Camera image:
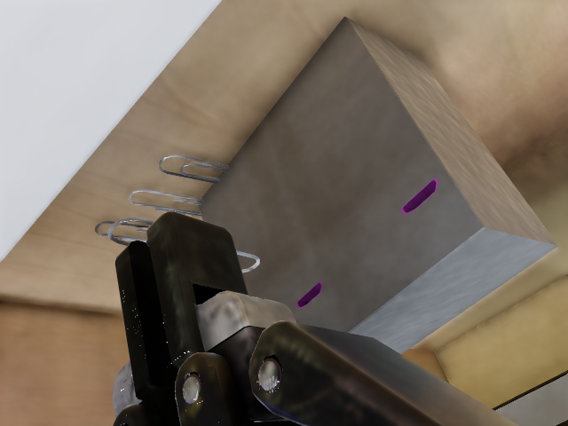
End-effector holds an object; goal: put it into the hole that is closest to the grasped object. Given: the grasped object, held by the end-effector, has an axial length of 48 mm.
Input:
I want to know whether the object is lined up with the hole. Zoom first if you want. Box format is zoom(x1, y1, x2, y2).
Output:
zoom(220, 190, 350, 320)
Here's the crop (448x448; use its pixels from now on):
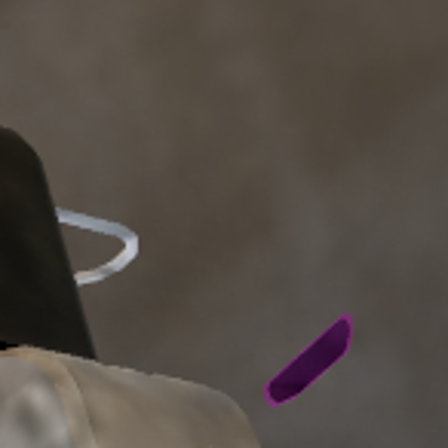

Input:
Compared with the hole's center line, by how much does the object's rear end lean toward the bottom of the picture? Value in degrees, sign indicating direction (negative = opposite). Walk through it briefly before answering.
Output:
Leading end at [121, 265]
10 mm back along its center line: [35, 242]
If it were straight, that would be at [24, 256]
The difference has a component of 14.0 px toward the top of the picture
At about 12.36 px/mm, that's 14.0 / 12.36 = 1.1 mm
Its rear end leans asin(1.1 / 10) = 6° that way, so its leading end points toward the bottom of the picture
So: -6

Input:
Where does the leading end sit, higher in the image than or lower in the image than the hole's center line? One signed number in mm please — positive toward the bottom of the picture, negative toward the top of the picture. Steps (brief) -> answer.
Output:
Leading end at [121, 265], hole at [310, 364]
Gap along the axis ≈ 19.1 mm
Pushed straight in, it lands at [287, 282]
Its miss has a component of 80.7 px toward the top of the picture
Scale that way ≈ 11.15 px/mm
Offset = 80.7 / 11.15 = 7.2 mm
So: -7.2

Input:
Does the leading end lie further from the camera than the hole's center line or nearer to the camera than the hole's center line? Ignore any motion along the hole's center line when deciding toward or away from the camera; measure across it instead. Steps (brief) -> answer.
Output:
Leading end at [121, 265], hole at [310, 364]
Gap along the axis ≈ 19.1 mm
Pushed straight in, it lands at [287, 282]
Its miss has a component of 29.0 px further from the camera
Scale that way ≈ 7.63 px/mm
Offset = 29.0 / 7.63 = 3.8 mm
So: Further
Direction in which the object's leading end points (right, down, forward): [0.66, 0.26, 0.71]
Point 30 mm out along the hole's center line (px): [33, 348]
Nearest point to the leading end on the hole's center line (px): [142, 354]
